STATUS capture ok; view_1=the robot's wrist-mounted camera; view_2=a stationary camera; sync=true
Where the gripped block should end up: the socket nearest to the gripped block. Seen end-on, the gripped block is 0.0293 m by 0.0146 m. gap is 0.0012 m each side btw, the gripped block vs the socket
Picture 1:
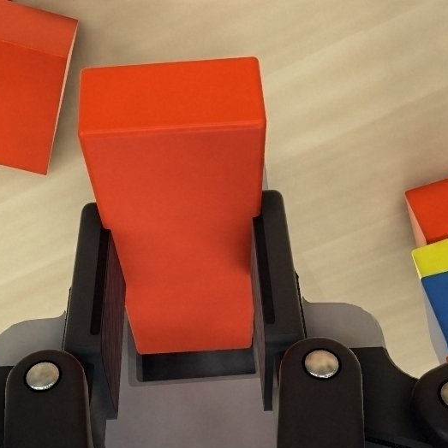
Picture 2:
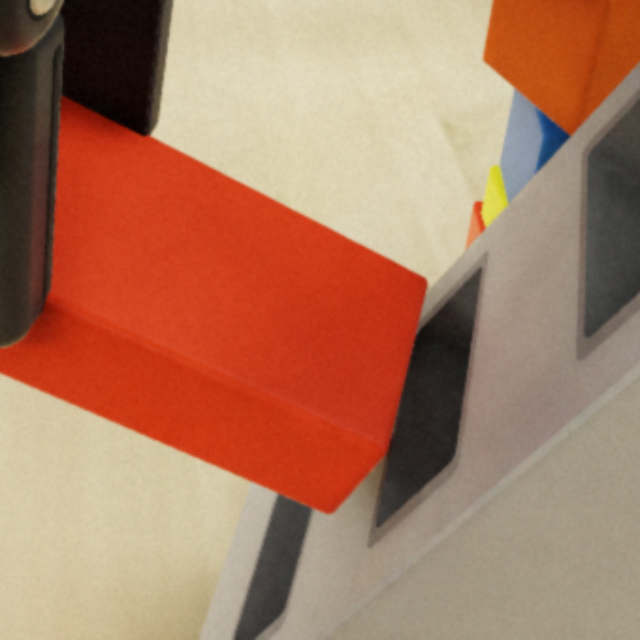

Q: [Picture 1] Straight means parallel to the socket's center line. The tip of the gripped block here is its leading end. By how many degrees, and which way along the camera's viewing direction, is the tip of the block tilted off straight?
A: 3° toward the camera
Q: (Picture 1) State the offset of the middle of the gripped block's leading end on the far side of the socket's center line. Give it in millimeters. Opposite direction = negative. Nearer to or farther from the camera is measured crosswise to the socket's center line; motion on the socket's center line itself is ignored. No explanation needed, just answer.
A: 4.1
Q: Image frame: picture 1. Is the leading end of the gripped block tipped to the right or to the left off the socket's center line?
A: Left
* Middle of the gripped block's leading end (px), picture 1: (193, 326)
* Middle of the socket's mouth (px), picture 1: (195, 347)
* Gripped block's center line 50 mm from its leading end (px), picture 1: (183, 224)
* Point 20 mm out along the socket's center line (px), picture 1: (190, 319)
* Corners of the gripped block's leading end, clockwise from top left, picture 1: (137, 304), (246, 298), (251, 349), (137, 355)
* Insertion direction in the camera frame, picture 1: [0.07, 0.45, 0.89]
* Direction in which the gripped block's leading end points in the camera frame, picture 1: [0.05, 0.51, 0.86]
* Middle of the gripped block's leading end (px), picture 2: (384, 391)
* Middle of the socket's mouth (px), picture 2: (432, 388)
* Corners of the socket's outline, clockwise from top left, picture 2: (483, 263), (454, 459), (373, 531), (415, 335)
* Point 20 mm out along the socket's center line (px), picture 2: (288, 314)
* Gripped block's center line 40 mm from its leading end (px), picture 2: (73, 243)
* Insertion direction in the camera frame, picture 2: [0.81, 0.50, 0.32]
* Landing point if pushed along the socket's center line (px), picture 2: (414, 406)
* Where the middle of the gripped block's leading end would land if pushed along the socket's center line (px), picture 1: (194, 332)
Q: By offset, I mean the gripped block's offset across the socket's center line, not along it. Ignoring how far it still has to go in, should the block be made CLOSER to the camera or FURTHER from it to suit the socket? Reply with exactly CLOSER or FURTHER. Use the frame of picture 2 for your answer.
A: CLOSER
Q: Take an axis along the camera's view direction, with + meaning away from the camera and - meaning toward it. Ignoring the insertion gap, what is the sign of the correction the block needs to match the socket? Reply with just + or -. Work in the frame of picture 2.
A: -
